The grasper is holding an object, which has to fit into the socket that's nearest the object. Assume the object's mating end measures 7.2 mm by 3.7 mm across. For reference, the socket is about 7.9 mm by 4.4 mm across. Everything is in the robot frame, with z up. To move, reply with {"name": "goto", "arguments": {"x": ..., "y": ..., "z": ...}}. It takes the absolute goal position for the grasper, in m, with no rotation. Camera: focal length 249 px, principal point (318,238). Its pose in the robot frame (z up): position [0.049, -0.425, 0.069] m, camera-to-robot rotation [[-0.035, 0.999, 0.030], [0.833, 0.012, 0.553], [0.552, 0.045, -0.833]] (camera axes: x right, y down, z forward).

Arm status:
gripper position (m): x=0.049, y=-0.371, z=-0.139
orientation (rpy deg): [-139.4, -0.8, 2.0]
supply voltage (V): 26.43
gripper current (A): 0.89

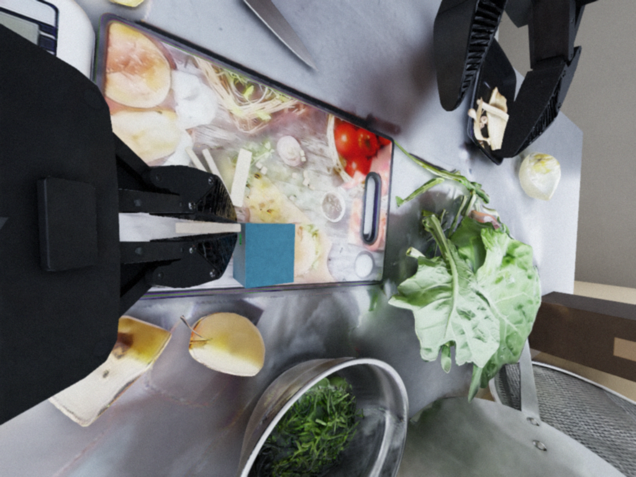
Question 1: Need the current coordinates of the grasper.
x=0.049, y=-0.371, z=-0.139
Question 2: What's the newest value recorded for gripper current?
0.89 A
